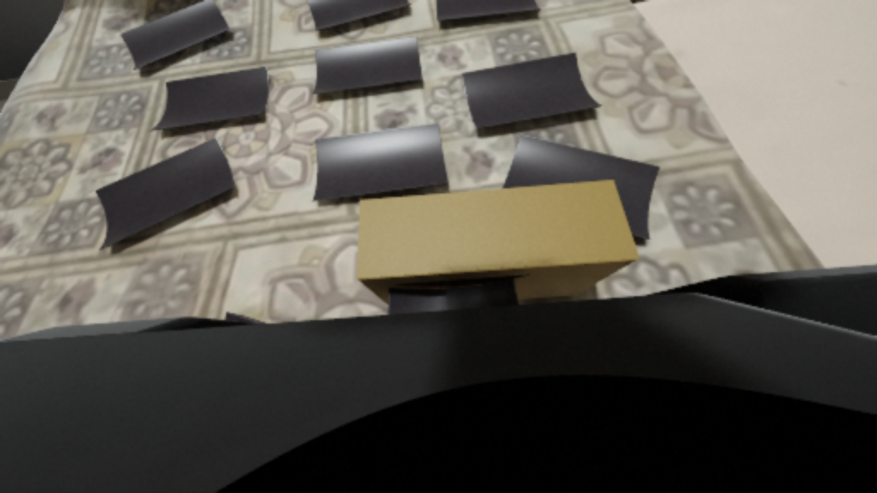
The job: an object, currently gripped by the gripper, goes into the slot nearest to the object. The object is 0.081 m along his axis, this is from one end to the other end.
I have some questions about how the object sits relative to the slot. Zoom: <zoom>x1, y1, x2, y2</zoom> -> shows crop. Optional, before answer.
<zoom>310, 130, 610, 430</zoom>
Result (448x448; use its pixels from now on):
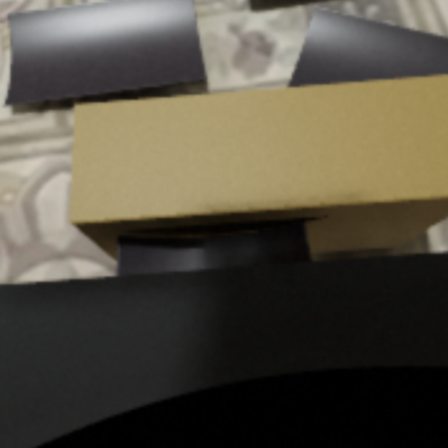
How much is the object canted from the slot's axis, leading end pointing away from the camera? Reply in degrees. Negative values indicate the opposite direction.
8
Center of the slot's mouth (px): [224, 228]
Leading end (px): [210, 233]
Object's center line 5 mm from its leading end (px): [212, 251]
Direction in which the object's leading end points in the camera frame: [-0.05, -0.86, 0.50]
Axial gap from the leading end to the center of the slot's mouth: 1.0 mm
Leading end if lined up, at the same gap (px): [224, 232]
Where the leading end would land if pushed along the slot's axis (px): [210, 229]
